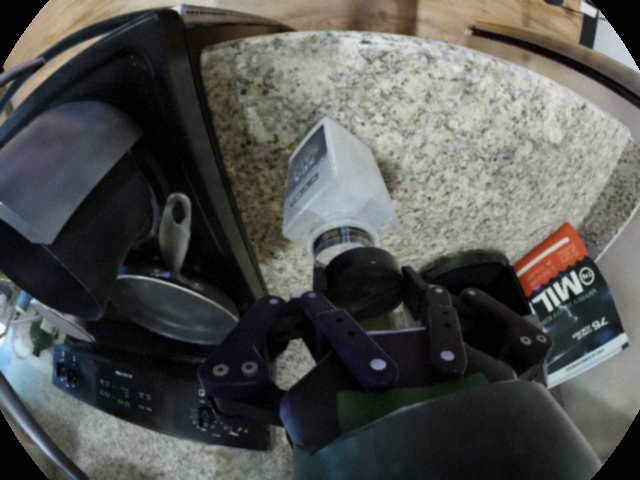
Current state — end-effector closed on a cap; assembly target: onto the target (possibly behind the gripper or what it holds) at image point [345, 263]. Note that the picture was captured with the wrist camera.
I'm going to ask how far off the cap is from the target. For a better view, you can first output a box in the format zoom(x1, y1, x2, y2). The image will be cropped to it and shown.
zoom(290, 190, 440, 340)
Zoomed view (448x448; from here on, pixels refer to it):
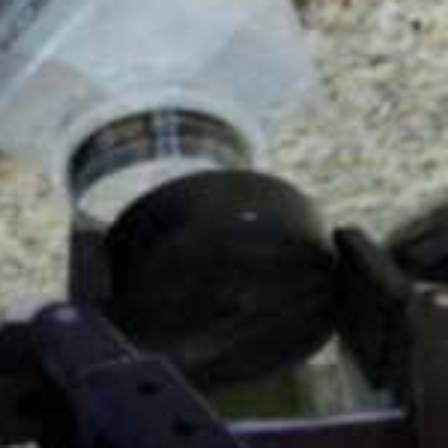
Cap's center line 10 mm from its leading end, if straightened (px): (220, 297)
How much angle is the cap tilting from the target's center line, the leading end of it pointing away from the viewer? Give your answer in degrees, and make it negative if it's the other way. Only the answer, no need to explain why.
13
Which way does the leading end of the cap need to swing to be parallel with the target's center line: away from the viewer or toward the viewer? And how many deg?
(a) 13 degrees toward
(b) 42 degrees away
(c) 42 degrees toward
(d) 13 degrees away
a
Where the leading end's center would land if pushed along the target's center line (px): (207, 218)
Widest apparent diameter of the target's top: 202 px
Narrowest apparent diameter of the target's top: 118 px
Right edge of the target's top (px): (266, 204)
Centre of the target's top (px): (166, 220)
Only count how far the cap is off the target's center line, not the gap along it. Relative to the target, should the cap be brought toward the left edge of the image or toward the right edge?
It should be brought toward the left edge.
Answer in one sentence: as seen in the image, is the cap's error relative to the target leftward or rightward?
Its error is rightward.
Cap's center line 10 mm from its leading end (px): (220, 291)
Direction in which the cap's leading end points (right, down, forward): [-0.01, -0.58, 0.82]
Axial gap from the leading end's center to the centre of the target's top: 12 mm
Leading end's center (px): (214, 260)
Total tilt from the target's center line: 13 degrees
